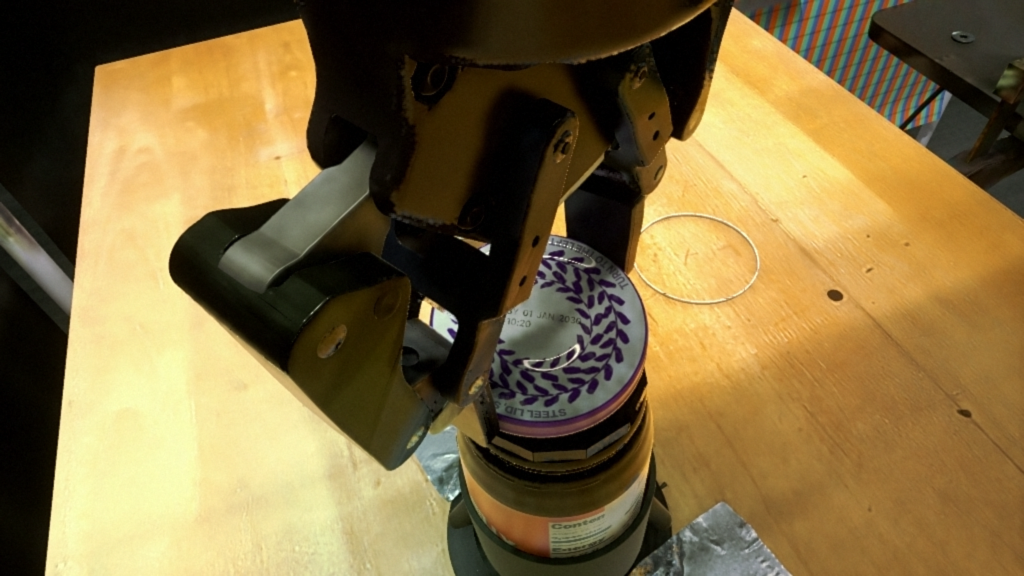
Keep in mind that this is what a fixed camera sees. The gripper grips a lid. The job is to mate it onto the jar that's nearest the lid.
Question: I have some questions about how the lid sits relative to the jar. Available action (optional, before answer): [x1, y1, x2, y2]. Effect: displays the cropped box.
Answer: [370, 210, 700, 540]
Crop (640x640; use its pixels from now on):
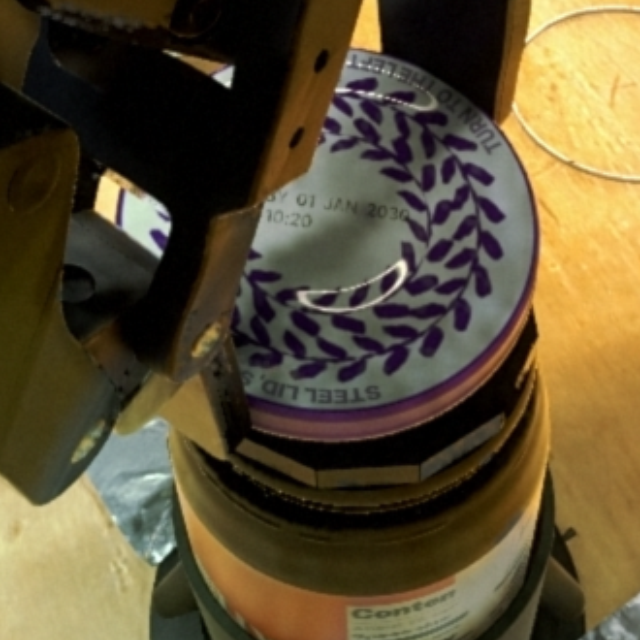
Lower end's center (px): x=325, y=237
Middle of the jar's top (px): x=353, y=305
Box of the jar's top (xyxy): [175, 168, 537, 470]
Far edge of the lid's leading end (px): x=322, y=65
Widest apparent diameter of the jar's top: 362 px
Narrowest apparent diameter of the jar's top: 301 px
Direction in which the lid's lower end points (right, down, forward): [-0.01, 0.53, 0.85]
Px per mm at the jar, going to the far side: 5.1
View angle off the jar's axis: 34°
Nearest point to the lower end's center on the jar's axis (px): x=351, y=249
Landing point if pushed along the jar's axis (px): x=328, y=293
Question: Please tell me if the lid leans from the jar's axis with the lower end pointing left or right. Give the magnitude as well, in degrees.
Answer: Left, 4°
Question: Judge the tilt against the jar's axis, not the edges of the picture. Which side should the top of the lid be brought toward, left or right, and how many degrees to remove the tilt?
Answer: Left, 4°
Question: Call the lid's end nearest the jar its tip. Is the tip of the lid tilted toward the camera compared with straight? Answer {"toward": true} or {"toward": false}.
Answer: {"toward": false}
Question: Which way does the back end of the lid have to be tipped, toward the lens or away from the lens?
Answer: Away from the lens
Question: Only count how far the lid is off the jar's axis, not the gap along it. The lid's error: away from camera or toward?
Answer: Away from the camera.
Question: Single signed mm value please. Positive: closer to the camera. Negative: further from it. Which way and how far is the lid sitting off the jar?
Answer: -2.5
